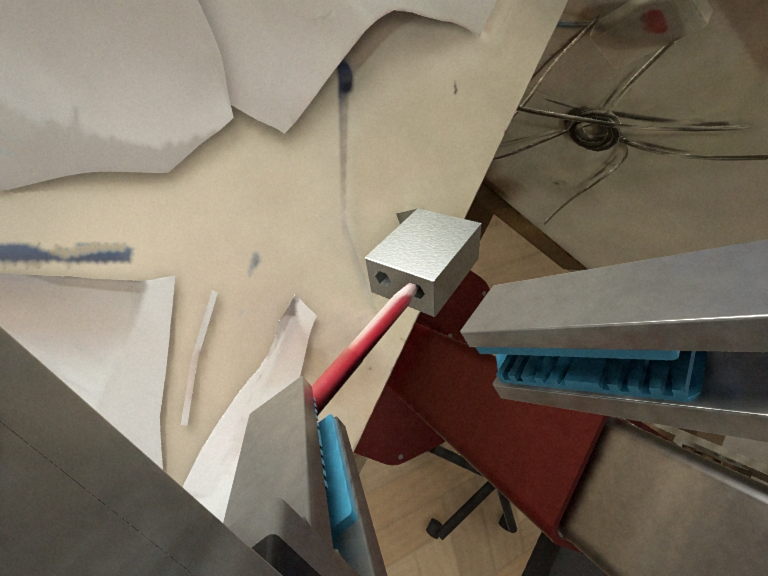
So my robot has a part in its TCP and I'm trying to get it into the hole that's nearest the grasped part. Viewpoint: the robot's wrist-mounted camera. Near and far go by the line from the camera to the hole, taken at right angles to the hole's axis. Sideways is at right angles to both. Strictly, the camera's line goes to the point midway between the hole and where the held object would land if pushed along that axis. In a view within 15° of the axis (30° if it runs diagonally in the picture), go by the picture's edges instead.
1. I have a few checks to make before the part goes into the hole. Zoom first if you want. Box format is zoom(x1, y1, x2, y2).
zoom(370, 260, 470, 360)
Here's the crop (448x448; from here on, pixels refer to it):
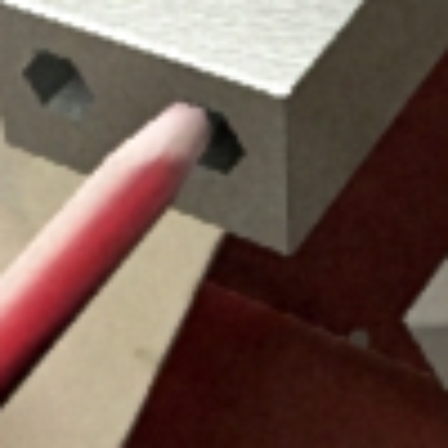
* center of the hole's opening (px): [204, 137]
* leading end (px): [204, 108]
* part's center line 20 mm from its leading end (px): [106, 221]
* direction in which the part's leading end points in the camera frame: [0.56, -0.59, 0.58]
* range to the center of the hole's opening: 18.8 cm
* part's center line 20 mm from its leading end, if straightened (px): [105, 222]
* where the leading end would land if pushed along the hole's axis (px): [213, 97]
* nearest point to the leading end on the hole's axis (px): [195, 148]
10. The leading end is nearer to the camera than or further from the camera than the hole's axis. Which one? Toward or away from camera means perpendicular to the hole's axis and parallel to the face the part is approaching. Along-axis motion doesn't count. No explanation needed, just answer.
nearer
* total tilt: 1°
